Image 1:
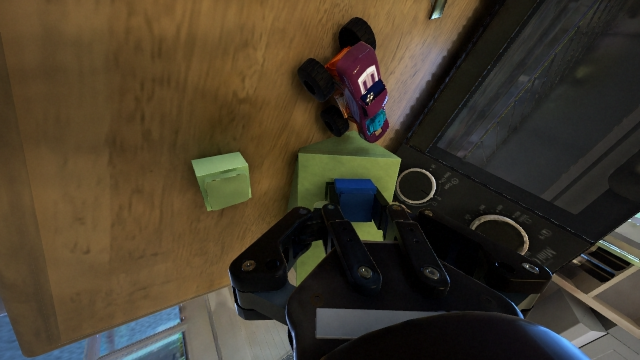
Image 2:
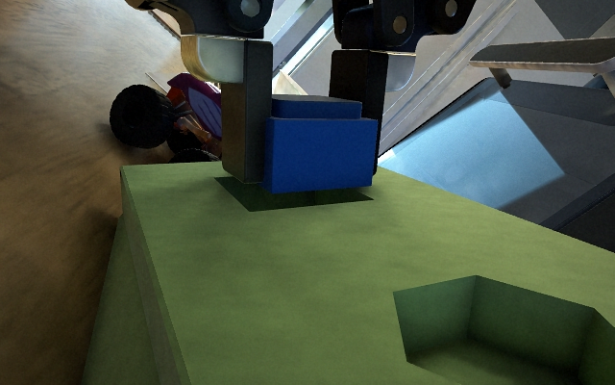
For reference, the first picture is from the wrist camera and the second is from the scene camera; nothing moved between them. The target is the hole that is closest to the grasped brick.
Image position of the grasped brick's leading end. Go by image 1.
[351, 195]

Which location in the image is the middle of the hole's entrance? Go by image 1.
[343, 200]

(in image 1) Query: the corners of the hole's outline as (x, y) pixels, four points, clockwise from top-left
[325, 181], [365, 183], [359, 217], [323, 215]

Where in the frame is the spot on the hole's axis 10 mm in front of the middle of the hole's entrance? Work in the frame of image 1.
[344, 205]

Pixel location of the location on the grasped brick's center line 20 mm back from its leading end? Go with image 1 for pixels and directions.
[355, 205]

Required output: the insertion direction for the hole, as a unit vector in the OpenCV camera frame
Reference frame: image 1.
[0.00, -0.37, 0.93]

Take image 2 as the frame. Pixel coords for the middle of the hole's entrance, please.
[289, 188]

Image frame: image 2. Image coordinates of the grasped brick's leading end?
[299, 176]

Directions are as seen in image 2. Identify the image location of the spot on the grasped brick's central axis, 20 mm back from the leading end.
[302, 110]

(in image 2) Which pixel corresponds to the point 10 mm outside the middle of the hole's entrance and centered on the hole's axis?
[290, 154]

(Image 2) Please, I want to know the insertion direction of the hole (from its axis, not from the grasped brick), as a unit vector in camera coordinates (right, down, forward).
[-0.04, 0.96, 0.27]

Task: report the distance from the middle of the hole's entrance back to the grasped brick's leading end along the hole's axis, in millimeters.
1.5 mm

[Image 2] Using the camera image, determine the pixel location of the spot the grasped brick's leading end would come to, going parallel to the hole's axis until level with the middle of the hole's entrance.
[298, 181]

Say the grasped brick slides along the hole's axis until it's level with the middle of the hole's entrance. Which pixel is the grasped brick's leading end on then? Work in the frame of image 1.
[350, 194]

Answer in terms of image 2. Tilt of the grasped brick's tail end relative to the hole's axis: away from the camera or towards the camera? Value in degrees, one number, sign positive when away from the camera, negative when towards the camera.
0

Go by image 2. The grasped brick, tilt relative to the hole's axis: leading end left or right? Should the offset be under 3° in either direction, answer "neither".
neither

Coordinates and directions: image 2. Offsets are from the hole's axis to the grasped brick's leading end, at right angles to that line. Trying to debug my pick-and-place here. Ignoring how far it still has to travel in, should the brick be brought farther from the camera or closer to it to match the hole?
Closer

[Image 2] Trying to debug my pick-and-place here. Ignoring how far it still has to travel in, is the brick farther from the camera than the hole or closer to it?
Farther

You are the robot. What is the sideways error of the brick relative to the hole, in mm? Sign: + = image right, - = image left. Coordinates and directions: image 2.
+2.8 mm

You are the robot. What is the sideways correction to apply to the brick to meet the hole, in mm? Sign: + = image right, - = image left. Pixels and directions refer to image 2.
-2.8 mm
